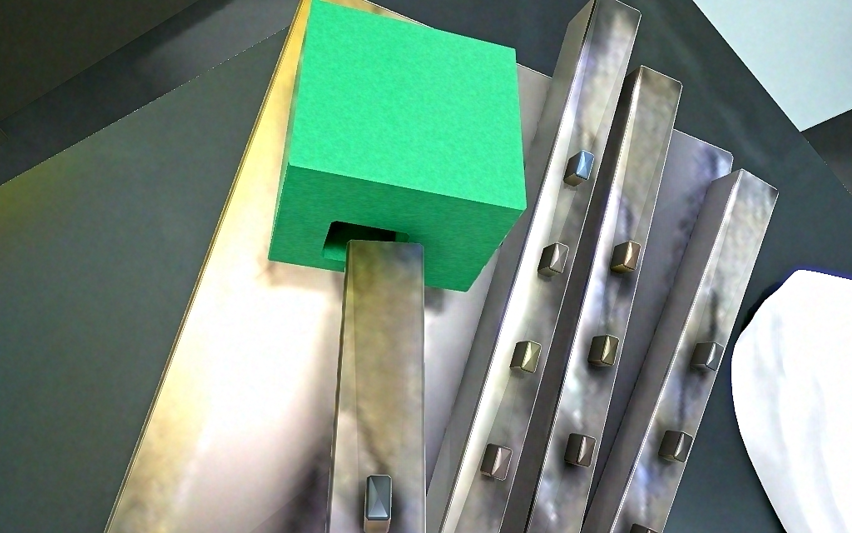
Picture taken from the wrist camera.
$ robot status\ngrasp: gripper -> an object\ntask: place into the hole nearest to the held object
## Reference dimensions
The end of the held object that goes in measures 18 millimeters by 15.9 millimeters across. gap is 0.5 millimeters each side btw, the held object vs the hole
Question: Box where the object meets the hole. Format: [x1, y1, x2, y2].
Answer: [200, 140, 570, 510]
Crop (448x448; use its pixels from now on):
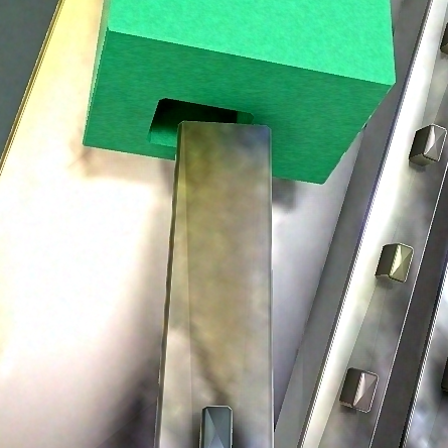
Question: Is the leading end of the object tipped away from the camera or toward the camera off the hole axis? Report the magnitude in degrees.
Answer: Away, 6°
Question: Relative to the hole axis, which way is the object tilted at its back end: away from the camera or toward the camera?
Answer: Toward
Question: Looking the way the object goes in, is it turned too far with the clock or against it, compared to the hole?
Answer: Against it
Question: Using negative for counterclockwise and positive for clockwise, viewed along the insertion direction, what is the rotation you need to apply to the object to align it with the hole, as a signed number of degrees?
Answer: +11°
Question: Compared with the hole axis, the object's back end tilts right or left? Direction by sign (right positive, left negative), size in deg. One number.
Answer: 1
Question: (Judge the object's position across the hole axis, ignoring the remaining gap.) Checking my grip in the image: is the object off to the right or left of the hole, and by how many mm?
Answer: Right, 5.0 mm
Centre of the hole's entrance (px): [199, 128]
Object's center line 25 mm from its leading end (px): [219, 253]
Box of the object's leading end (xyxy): [177, 117, 271, 170]
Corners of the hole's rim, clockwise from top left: [160, 96], [255, 114], [234, 156], [145, 142]
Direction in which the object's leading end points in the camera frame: [-0.01, -0.79, 0.61]
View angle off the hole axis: 57°
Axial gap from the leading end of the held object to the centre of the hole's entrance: 0.0037 m
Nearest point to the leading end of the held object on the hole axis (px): [197, 144]
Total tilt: 6°
